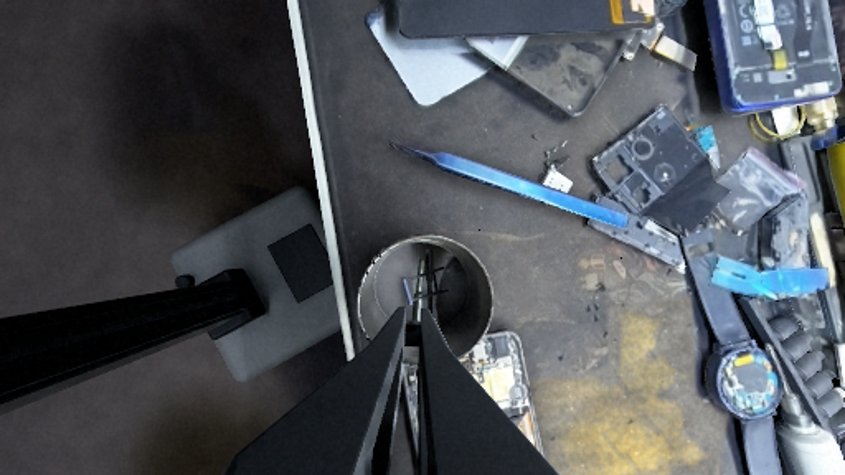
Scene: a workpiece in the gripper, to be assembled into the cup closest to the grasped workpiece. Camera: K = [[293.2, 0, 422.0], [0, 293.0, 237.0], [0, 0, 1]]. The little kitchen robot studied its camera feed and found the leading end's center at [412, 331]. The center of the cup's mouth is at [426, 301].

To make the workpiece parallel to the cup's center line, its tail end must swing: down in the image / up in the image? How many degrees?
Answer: Unclear from this view: probably between 17 deg up and 16 deg down. I'd look again from closer, or from another side.

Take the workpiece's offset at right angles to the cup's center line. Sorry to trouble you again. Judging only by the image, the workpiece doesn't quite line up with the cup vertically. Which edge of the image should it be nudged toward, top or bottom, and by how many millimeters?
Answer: Top, 11.7 mm

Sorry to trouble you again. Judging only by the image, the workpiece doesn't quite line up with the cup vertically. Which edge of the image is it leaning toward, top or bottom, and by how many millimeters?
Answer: Bottom, 11.7 mm

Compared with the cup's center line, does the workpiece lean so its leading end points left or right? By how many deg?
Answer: Can't tell exactly from this view: probably between 26 deg left and 7 deg right. A closer look or another angle would help.
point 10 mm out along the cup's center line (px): [427, 306]
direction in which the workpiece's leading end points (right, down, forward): [-0.05, 0.02, 1.00]

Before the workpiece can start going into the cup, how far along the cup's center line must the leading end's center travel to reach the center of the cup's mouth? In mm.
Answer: Unclear when looking along the axis: probably 0 to 7 mm. A look from the side would help.
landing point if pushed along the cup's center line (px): [412, 330]
